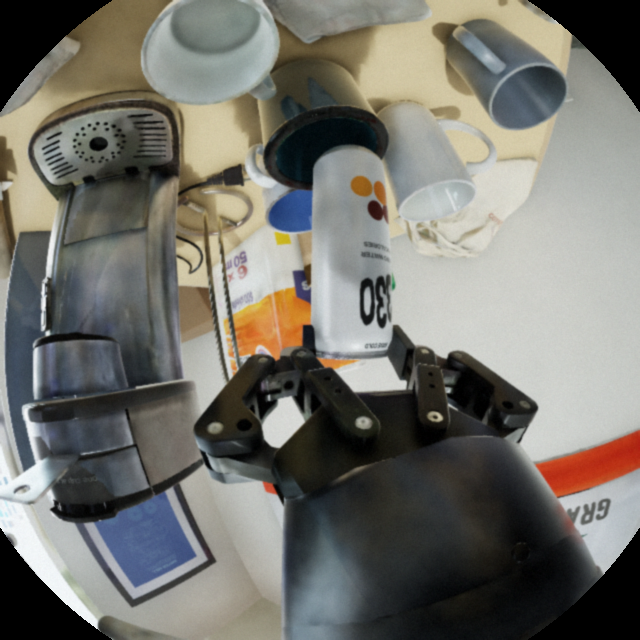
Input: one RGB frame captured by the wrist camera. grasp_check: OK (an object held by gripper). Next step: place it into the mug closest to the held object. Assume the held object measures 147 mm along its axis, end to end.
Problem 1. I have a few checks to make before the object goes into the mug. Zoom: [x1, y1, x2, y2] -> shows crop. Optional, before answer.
[200, 10, 570, 380]
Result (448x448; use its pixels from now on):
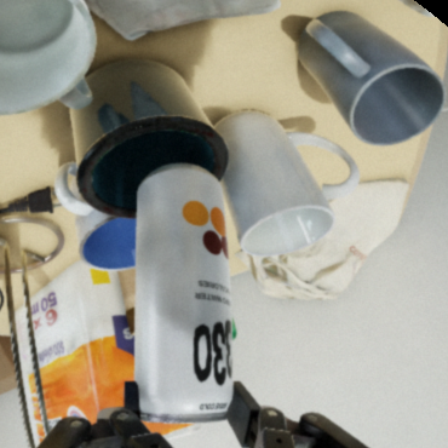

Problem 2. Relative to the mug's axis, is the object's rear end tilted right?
no

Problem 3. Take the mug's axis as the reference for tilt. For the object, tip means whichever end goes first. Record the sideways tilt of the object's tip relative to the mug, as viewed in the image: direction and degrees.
Right, 12.0°

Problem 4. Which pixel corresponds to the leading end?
[179, 184]

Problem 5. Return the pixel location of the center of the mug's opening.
[154, 176]

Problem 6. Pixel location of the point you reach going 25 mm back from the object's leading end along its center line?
[181, 215]

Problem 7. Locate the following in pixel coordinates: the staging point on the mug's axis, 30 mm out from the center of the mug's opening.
[165, 210]

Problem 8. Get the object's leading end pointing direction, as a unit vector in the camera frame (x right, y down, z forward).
[-0.01, -1.00, 0.06]

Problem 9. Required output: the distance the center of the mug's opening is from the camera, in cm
22.5 cm

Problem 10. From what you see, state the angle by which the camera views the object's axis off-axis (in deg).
52.6

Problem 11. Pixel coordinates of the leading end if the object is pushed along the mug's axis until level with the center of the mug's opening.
[174, 171]
